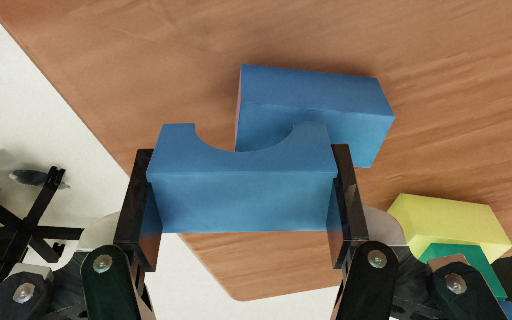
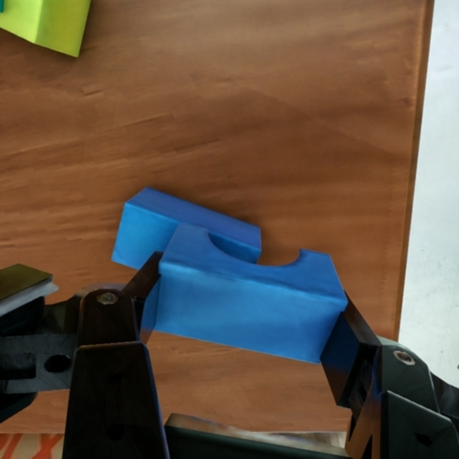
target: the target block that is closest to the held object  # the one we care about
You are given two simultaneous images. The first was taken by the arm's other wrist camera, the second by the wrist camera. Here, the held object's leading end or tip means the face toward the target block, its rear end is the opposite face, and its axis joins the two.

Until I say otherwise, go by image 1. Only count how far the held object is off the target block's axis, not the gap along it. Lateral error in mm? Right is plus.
-27.1 mm

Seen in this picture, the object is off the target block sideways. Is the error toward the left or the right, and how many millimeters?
Toward the left, 27.1 mm

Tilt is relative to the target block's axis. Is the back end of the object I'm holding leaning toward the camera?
Yes.

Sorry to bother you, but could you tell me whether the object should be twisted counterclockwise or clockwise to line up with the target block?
Clockwise

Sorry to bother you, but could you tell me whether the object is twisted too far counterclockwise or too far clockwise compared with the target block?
Counterclockwise

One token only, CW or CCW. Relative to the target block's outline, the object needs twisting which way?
CW
